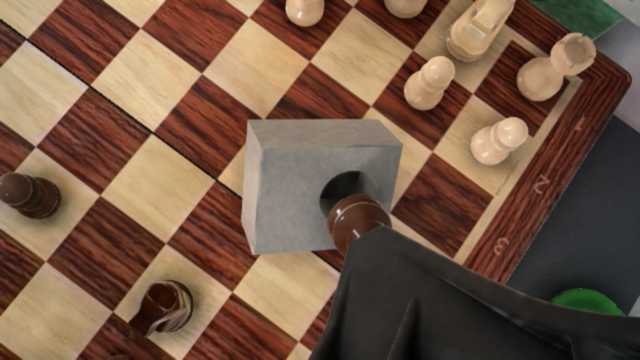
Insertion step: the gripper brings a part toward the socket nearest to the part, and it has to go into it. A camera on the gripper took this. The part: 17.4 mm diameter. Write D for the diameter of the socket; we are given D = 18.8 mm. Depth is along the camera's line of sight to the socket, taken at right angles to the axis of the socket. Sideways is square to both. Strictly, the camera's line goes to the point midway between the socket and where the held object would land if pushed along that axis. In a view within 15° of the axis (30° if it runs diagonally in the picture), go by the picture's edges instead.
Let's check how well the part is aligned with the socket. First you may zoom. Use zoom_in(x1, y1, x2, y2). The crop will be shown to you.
zoom_in(270, 140, 420, 290)
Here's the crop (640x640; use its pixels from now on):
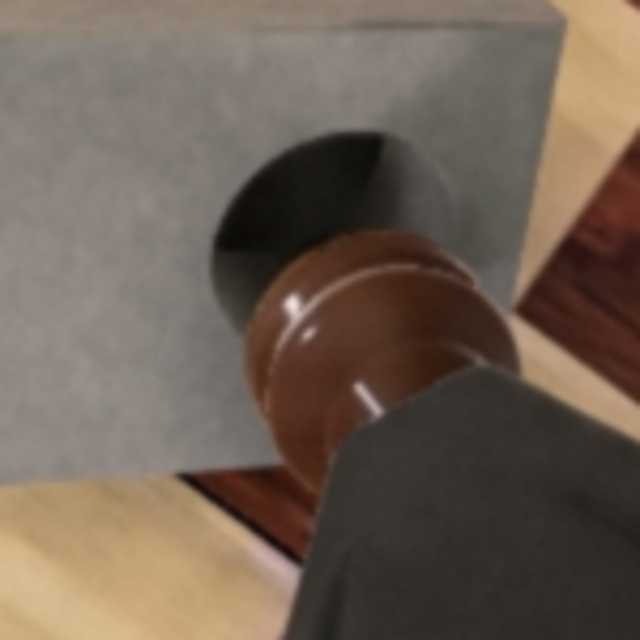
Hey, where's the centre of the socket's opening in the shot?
(336, 248)
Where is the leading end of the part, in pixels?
(366, 345)
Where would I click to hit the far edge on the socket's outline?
(393, 335)
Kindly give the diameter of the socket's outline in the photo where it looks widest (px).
263 px
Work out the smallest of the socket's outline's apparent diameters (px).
211 px
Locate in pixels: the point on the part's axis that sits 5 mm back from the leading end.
(387, 379)
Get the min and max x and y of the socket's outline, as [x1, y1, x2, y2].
[211, 130, 459, 360]
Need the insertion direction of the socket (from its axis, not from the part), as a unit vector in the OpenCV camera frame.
[-0.29, -0.47, 0.84]
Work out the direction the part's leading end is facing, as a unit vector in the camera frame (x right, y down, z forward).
[-0.23, -0.39, 0.89]
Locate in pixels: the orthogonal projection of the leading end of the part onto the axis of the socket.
(387, 324)
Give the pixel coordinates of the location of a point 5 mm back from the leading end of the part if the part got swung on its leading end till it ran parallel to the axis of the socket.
(391, 384)
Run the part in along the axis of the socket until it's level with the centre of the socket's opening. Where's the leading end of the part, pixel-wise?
(316, 268)
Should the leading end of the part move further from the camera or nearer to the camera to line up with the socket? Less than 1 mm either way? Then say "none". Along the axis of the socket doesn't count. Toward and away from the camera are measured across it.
none
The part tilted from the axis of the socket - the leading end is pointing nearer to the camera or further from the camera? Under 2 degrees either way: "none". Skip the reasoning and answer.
Further
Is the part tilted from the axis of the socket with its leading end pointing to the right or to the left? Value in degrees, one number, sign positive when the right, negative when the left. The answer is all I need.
0.3
